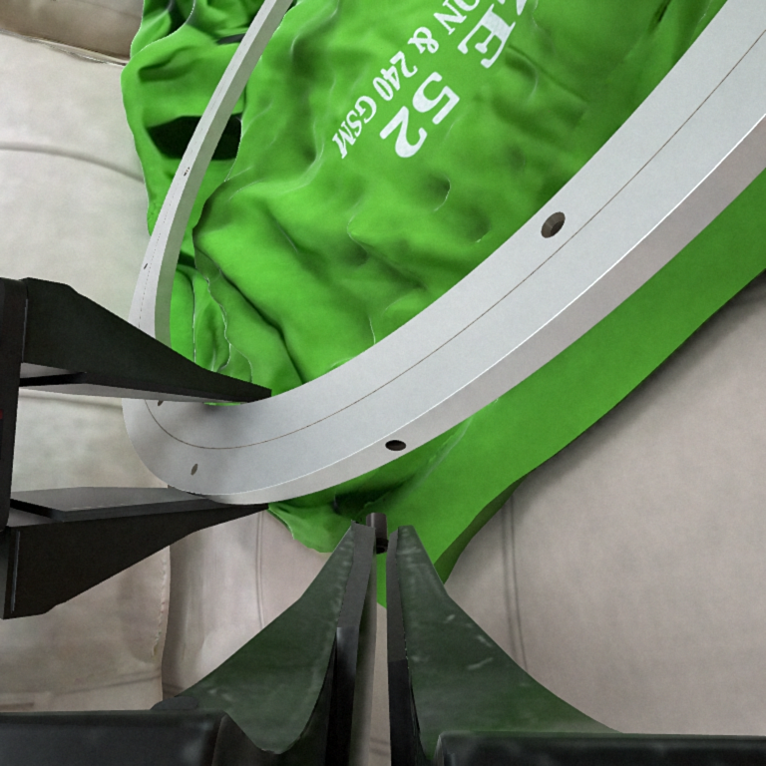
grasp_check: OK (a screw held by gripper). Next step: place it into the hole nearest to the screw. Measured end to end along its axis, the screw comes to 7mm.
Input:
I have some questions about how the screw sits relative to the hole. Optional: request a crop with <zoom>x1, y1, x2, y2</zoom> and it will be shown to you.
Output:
<zoom>290, 380, 480, 570</zoom>
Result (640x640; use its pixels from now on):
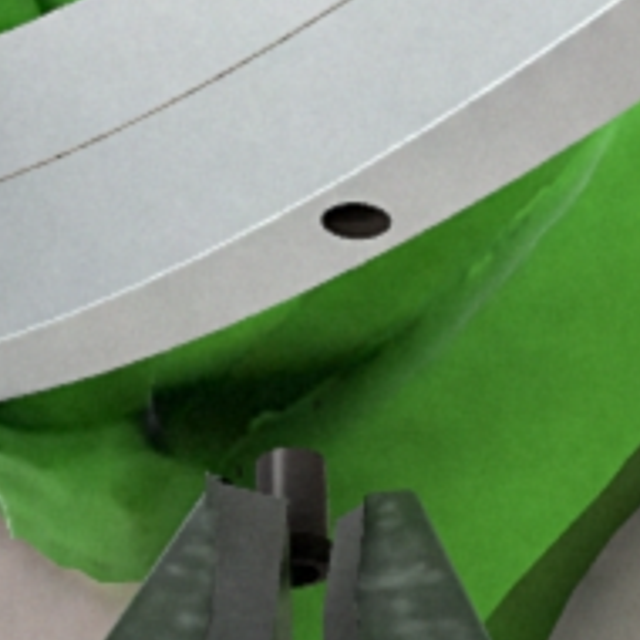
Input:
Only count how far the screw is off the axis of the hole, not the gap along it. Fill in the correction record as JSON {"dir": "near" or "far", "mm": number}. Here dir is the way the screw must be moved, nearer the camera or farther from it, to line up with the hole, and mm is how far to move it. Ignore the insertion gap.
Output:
{"dir": "near", "mm": 2}
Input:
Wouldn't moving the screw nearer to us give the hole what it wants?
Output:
Yes
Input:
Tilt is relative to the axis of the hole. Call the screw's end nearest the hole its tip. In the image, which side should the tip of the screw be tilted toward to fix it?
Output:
Right
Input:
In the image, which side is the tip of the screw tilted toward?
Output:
Left
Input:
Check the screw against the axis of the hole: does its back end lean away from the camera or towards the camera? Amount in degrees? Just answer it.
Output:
0°
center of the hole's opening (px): (356, 221)
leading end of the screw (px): (291, 463)
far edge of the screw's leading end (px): (290, 479)
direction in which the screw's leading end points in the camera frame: [-0.04, -0.81, 0.59]
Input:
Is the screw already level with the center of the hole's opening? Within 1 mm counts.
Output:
no
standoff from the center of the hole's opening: 16 mm
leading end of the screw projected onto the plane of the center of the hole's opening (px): (302, 232)
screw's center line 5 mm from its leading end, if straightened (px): (287, 541)
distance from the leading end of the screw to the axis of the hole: 4 mm
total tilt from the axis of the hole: 5°
